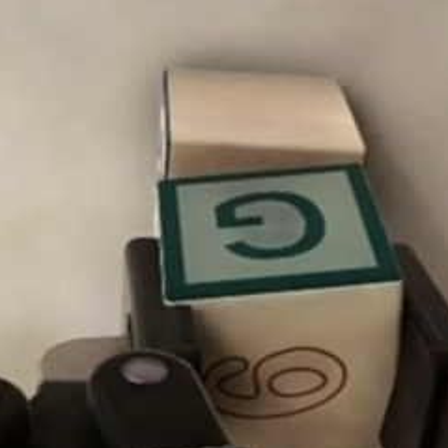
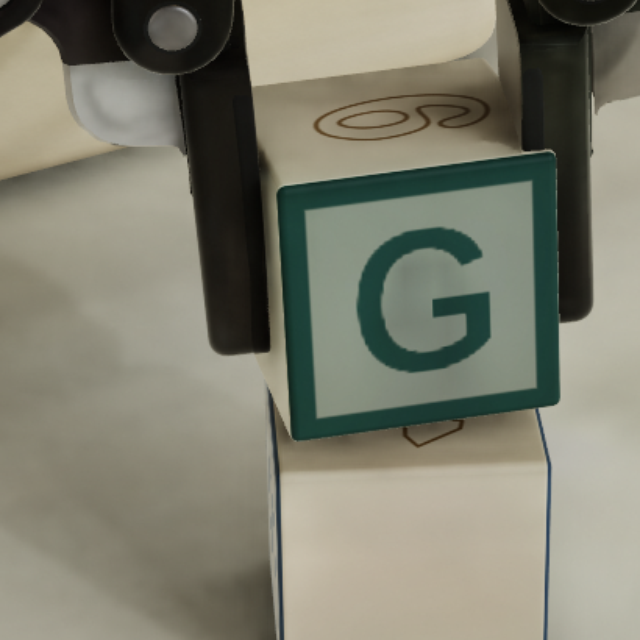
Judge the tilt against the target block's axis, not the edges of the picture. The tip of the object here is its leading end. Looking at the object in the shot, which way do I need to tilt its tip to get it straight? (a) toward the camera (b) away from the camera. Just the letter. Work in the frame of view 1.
b

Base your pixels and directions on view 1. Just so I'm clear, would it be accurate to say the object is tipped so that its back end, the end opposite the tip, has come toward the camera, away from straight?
No

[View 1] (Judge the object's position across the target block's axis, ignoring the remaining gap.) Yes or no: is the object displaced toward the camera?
No

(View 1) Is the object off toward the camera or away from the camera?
away from the camera

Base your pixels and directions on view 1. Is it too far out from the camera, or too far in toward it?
Too far out from the camera, 2 mm.

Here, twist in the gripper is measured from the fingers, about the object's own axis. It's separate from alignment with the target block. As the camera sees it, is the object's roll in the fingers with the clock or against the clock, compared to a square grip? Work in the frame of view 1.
against the clock

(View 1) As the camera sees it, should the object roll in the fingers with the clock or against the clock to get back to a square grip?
with the clock

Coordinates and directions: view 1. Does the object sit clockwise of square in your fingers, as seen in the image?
No

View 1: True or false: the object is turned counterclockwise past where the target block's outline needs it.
True

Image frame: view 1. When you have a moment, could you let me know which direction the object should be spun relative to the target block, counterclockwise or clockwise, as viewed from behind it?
Clockwise
